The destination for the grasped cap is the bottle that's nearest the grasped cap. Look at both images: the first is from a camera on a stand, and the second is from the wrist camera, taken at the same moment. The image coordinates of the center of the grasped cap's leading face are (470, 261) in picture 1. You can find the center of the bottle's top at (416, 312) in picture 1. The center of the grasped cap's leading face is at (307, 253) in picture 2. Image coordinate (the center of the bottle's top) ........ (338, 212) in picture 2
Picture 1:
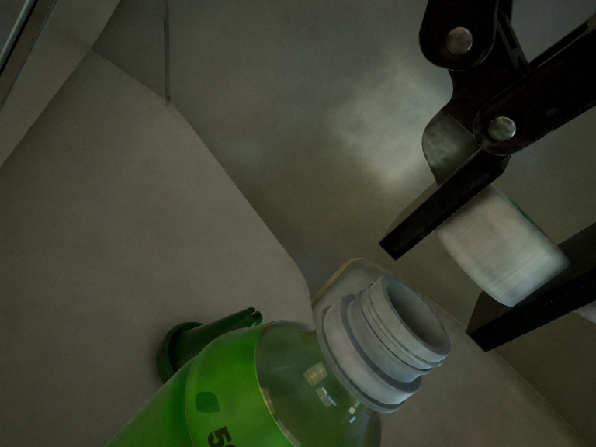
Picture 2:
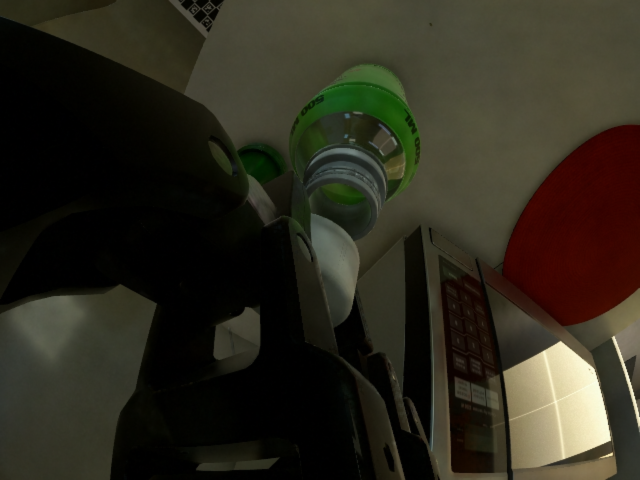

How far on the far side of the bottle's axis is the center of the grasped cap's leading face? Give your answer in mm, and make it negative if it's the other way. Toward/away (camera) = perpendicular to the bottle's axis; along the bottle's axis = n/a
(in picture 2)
4.4
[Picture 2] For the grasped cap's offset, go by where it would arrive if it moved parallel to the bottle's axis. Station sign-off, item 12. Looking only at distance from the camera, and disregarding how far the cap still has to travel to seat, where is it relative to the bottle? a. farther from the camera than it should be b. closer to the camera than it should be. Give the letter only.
a
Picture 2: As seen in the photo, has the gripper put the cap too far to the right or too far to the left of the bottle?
It has put it too far to the left.
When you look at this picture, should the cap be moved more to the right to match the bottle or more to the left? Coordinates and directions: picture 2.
right
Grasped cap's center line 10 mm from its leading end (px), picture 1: (501, 235)
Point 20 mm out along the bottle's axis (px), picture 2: (327, 253)
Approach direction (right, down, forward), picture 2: [0.20, -0.62, 0.76]
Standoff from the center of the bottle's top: 17.8 mm
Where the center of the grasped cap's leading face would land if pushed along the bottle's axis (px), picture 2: (320, 218)
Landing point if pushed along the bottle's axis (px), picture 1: (418, 302)
